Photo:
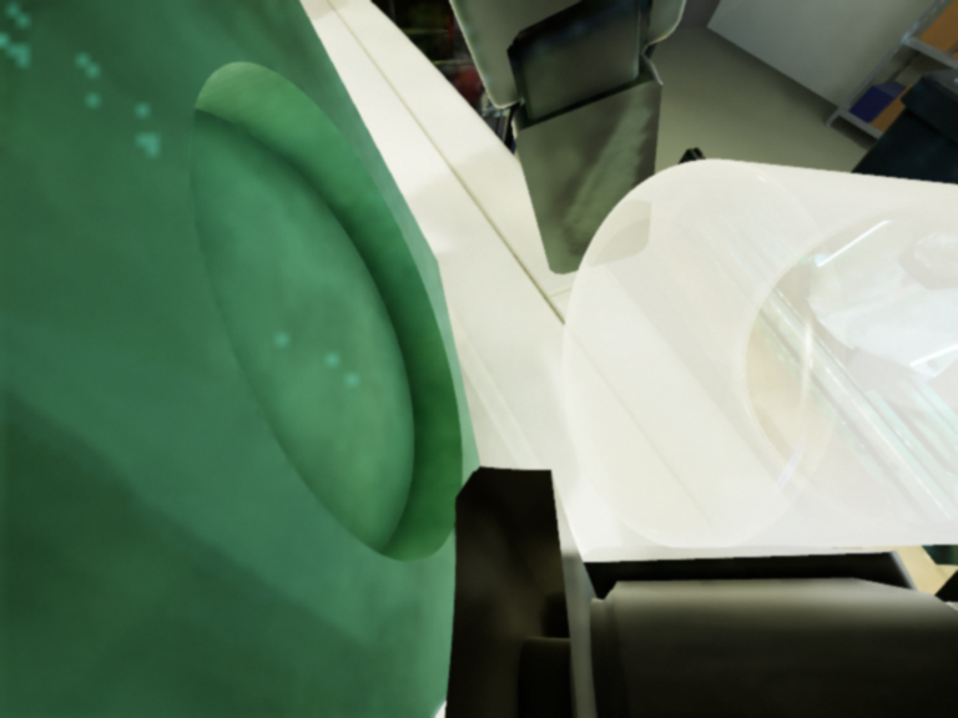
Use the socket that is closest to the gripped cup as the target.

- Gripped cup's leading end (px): (621, 354)
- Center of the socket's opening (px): (393, 323)
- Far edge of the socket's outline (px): (439, 329)
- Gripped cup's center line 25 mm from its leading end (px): (744, 359)
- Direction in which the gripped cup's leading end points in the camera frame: [-0.99, -0.03, -0.15]
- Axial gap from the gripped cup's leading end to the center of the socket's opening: 35.0 mm
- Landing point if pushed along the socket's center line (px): (436, 407)
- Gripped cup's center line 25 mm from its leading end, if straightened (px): (769, 312)
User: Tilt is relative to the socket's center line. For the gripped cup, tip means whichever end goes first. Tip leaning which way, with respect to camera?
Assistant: Toward the camera.
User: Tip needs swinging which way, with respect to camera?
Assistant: Away from the camera.
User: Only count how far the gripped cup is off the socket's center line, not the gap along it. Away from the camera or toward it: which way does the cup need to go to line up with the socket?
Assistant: toward
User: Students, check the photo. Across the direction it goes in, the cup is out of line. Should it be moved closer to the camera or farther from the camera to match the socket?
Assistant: Closer
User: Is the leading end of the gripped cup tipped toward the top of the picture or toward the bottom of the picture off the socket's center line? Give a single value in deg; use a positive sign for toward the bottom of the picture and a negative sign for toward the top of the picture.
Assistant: -19
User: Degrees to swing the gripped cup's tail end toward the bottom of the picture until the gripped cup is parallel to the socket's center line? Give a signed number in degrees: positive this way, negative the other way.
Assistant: -19
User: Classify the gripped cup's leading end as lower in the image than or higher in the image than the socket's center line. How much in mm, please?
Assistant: 16.2 mm lower
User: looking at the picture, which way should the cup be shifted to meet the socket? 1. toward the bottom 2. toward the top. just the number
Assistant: 2
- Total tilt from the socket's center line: 24°
